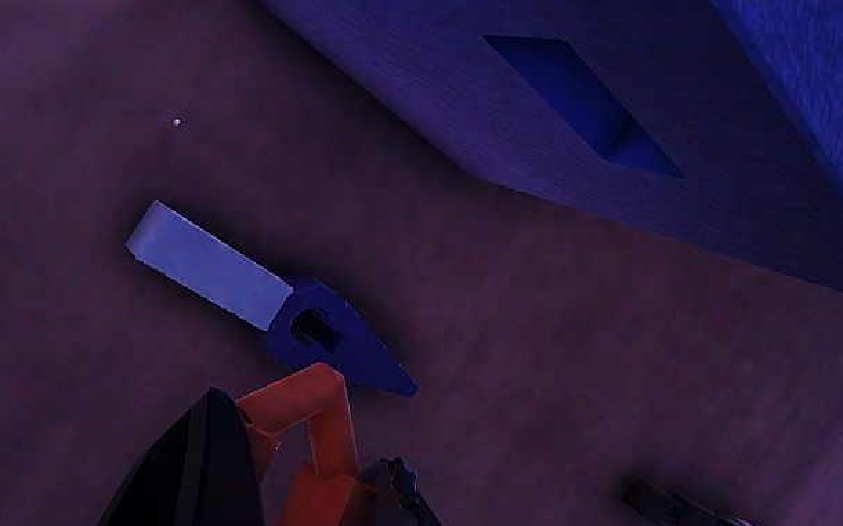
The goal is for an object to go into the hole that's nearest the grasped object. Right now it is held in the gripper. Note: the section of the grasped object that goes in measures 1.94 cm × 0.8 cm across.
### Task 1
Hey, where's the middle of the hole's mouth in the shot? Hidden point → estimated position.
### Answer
(587,109)
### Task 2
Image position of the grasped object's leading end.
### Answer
(330,368)
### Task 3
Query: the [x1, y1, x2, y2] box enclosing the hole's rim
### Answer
[479, 34, 688, 179]
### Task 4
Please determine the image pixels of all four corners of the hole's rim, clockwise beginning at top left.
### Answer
(479,34), (564,39), (688,179), (603,160)
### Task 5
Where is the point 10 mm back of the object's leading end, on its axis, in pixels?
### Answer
(288,461)
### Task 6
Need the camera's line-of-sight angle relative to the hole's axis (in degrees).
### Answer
71°
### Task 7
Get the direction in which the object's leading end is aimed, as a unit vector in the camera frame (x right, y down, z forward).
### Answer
[0.39, -0.89, 0.24]
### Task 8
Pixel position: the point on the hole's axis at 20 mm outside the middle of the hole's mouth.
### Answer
(476,287)
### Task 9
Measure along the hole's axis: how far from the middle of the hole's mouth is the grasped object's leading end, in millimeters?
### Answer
34 mm
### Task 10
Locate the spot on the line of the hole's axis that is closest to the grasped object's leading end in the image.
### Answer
(400,410)
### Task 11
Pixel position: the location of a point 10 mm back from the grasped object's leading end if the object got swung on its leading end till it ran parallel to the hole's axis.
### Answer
(279,452)
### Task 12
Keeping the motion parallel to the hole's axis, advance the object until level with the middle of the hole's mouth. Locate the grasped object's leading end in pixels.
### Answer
(515,65)
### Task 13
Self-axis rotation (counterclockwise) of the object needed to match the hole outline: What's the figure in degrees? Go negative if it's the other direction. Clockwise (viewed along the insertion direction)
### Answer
6
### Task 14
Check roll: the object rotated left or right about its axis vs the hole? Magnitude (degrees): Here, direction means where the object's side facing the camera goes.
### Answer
right, 6°
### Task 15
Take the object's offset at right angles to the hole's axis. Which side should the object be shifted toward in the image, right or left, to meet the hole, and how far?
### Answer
Right, 8 mm
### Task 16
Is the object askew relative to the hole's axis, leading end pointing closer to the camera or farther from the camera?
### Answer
farther
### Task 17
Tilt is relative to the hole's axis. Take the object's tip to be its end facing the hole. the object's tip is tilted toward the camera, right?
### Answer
no
